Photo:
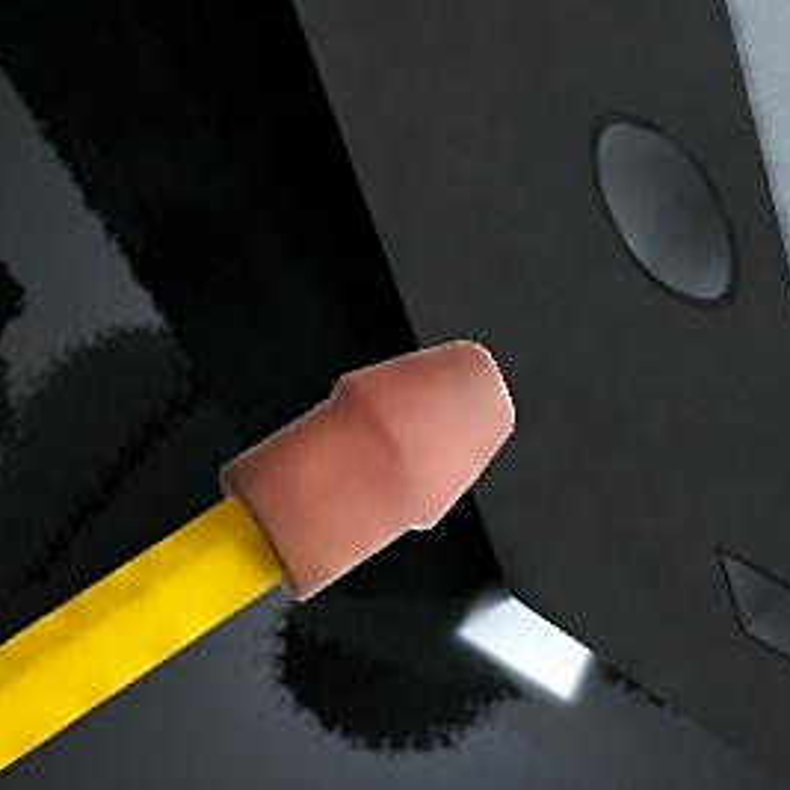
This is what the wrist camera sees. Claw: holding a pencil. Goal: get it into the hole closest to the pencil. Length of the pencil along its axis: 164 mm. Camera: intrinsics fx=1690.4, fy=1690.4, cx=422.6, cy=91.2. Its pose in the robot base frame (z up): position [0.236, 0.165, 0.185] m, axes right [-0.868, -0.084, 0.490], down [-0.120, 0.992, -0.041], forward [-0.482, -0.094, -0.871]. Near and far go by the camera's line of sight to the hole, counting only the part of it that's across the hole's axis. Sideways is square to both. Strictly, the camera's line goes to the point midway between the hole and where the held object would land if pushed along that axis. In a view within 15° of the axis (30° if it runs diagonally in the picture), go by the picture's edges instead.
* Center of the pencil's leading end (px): (495, 379)
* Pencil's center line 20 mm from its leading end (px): (283, 520)
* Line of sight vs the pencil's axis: 75°
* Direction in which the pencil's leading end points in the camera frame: [0.82, -0.48, 0.32]
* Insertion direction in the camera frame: [0.76, -0.48, 0.45]
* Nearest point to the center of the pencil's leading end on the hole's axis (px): (485, 342)
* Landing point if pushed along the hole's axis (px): (668, 249)
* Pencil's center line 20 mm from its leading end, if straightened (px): (297, 529)

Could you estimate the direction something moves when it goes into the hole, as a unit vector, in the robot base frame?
[-0.81, -0.58, 0.00]

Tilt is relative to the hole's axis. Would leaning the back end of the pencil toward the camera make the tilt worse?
No

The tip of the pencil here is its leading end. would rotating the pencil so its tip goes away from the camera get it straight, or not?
yes

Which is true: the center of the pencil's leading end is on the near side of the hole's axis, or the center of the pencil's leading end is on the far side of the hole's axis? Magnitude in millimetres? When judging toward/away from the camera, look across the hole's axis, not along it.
2.9 mm to the far side

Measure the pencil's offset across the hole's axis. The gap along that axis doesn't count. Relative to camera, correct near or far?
Near

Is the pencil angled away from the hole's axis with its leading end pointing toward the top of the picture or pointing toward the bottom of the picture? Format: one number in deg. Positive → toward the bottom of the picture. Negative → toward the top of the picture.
3

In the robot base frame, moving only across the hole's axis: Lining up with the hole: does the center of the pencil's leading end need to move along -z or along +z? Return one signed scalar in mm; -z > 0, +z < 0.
-1.6

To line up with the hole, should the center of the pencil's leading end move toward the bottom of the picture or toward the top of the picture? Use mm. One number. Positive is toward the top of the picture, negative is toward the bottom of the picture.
2.8

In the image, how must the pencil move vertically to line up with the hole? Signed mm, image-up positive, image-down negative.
+2.8 mm

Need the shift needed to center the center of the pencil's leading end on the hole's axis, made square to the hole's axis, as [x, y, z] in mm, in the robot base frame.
[2.1, -3.0, 1.6]
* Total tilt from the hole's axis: 8°
